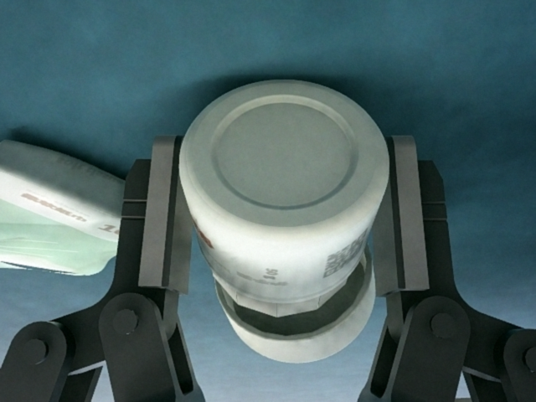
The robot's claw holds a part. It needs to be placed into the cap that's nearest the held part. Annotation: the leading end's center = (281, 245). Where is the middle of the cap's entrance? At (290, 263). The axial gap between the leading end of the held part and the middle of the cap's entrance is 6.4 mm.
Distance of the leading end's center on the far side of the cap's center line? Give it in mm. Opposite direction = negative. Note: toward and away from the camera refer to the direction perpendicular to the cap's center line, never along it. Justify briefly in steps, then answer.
Leading end at (281, 245), cap at (290, 263)
Gap along the axis ≈ 6.4 mm
Pushed straight in, it lands at (284, 255)
Its miss has a component of 9.6 px farther from the camera
Scale that way ≈ 2.63 px/mm
Offset = 9.6 / 2.63 = 3.7 mm
Answer: 3.7
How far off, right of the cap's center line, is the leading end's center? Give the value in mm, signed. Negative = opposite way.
-1.2
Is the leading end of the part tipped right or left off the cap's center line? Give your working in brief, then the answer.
Leading end at (281, 245)
30 mm back along its center line: (282, 193)
If it were straight, that would be at (261, 187)
The difference has a component of 17.8 px right
At about 3.76 px/mm, that's 17.8 / 3.76 = 4.7 mm
Its rear end leans asin(4.7 / 30) = 9° that way, so its leading end points left
Answer: Left
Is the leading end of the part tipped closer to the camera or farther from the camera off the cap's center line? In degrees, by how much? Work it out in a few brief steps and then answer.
If it were straight, the part would be seen about 33° from end-on
It's seen about 27° from end-on
Its rear end leans 33 - 27 = 6° closer to the camera, so its leading end points farther from the camera
Answer: Farther, 6 degrees
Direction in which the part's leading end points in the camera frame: [0.01, 0.54, 0.84]
